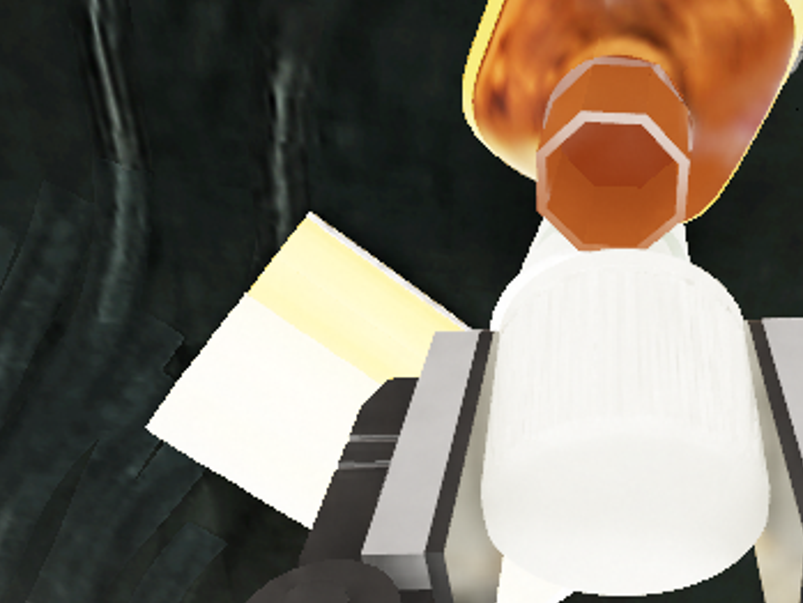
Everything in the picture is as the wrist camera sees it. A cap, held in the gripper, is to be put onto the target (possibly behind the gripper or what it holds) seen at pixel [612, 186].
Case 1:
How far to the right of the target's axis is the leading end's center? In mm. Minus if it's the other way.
3.5
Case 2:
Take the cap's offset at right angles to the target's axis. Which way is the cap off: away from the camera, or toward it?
away
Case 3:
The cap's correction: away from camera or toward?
Toward the camera.
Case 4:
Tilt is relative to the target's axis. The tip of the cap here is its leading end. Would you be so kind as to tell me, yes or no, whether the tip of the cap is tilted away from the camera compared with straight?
No
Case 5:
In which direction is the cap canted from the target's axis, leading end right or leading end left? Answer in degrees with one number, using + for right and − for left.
-4
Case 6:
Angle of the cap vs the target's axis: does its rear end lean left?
No
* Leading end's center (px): [622, 347]
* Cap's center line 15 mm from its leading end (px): [624, 443]
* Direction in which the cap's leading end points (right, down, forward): [-0.02, -0.70, 0.71]
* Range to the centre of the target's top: 13.7 cm
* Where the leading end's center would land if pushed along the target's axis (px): [632, 221]
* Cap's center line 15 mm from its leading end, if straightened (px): [615, 425]
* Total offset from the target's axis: 6.2 mm
